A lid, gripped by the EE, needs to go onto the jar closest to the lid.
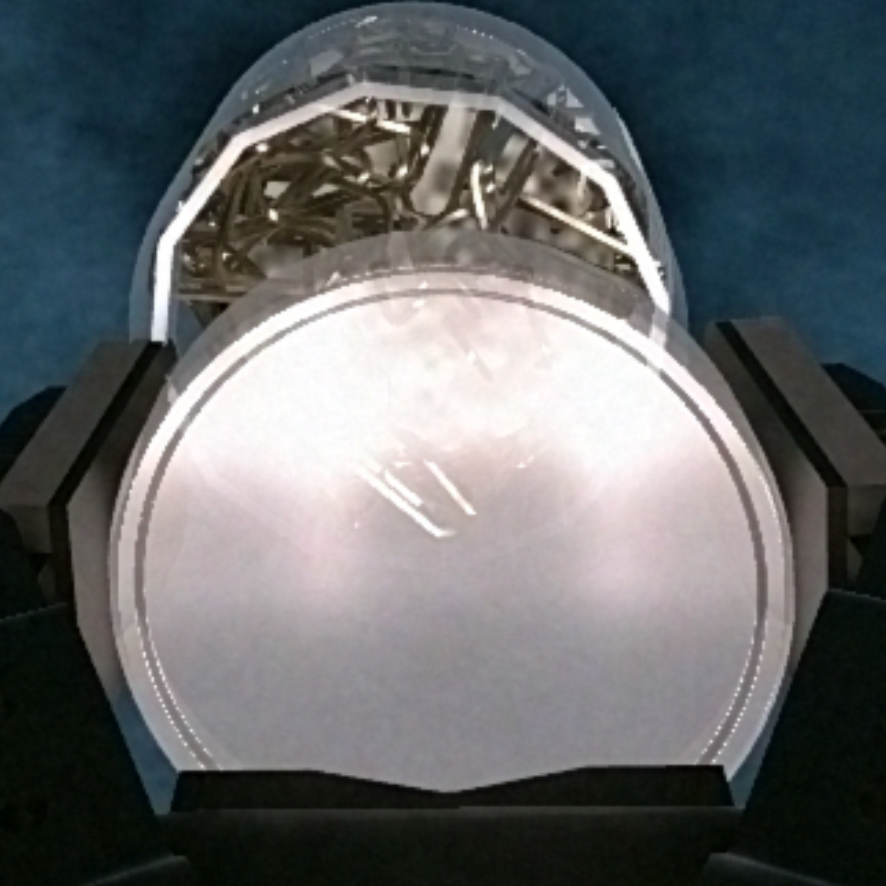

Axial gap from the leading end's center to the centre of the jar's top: 14.9 mm
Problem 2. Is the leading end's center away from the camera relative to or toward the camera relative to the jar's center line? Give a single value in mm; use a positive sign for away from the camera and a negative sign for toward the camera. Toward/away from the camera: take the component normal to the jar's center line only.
12.9
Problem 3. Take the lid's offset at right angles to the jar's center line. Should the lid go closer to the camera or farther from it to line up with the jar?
Closer
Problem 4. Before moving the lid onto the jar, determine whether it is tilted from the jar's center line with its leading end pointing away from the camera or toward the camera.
Away
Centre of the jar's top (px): x=404, y=335
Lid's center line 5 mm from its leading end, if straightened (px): x=444, y=573
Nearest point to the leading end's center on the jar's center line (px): x=398, y=402
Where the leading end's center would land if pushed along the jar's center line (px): x=446, y=462
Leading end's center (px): x=445, y=542
